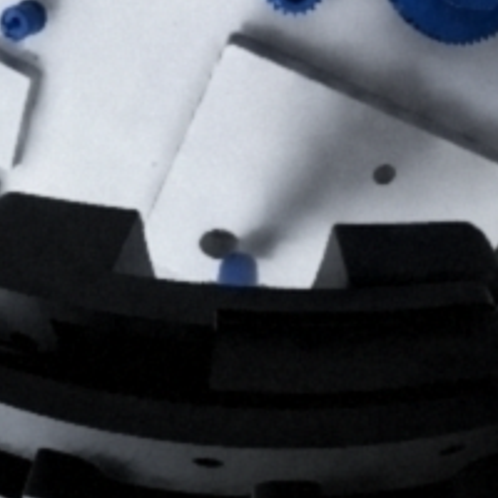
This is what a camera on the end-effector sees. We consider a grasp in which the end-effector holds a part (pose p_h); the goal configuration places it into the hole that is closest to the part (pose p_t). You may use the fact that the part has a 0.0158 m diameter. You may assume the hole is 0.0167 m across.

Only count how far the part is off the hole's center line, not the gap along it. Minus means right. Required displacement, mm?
8.8 mm
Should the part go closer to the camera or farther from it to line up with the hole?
Closer
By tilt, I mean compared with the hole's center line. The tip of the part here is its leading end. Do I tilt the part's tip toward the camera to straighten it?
Yes.
